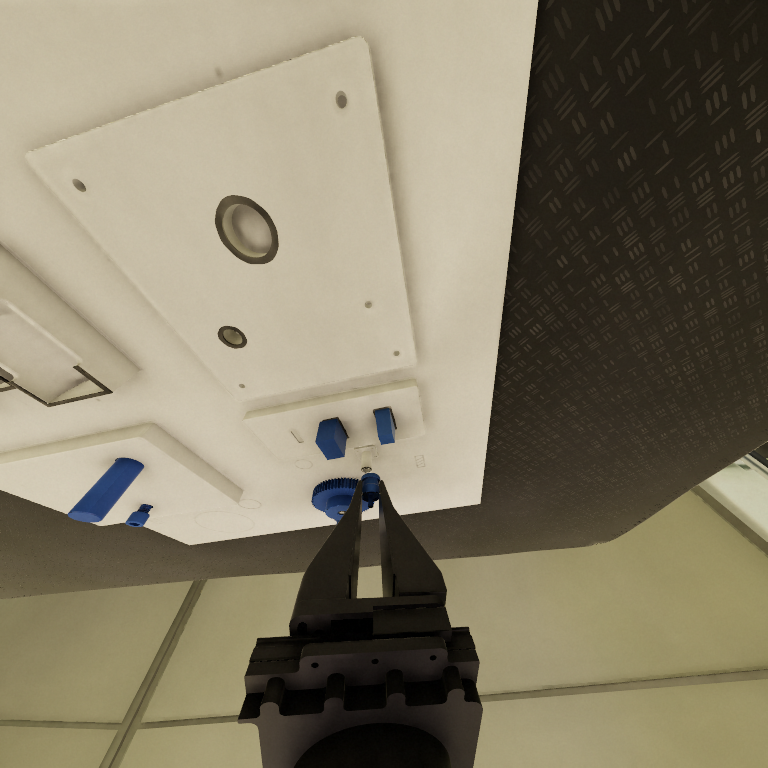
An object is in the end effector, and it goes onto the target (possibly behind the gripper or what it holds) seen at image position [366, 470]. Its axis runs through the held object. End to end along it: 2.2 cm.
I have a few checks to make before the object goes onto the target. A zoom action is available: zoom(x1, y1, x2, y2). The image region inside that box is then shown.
zoom(320, 430, 420, 530)
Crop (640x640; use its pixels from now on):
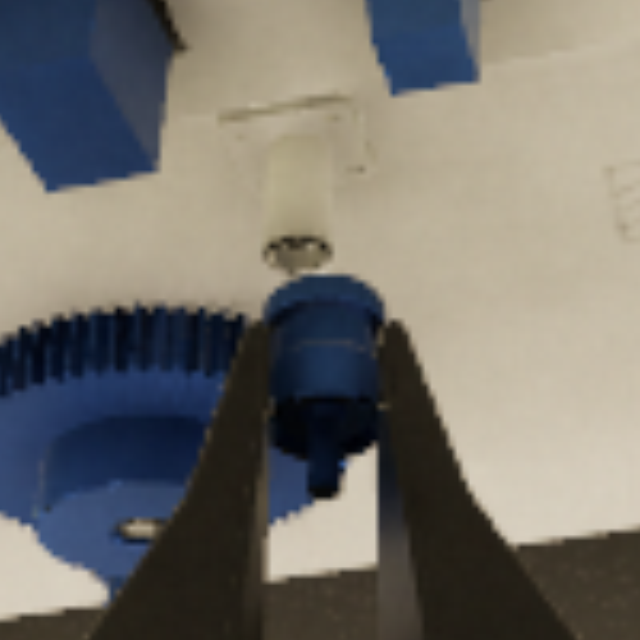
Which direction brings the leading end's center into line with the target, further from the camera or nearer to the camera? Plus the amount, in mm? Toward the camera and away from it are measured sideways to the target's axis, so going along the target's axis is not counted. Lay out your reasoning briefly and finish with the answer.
Leading end at (324, 309), target at (297, 257)
Gap along the axis ≈ 8.2 mm
Pushed straight on, it lands at (324, 246)
Its miss has a component of 10.3 px nearer to the camera
Scale that way ≈ 4.35 px/mm
Offset = 10.3 / 4.35 = 2.4 mm
Answer: Further, 2.4 mm
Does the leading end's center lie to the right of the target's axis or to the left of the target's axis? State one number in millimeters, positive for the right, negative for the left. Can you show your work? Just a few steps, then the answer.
Leading end at (324, 309), target at (297, 257)
Gap along the axis ≈ 8.2 mm
Pushed straight on, it lands at (324, 246)
Its miss has a component of 26.7 px to the right
Scale that way ≈ 8.17 px/mm
Offset = 26.7 / 8.17 = 3.3 mm
Answer: 3.3
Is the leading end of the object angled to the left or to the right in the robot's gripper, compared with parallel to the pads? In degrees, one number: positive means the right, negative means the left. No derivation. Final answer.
0
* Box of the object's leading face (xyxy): [262, 270, 386, 347]
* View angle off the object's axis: 55°
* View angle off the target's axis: 60°
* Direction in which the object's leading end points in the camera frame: [-0.04, -0.54, 0.84]
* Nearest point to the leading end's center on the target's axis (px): (297, 320)
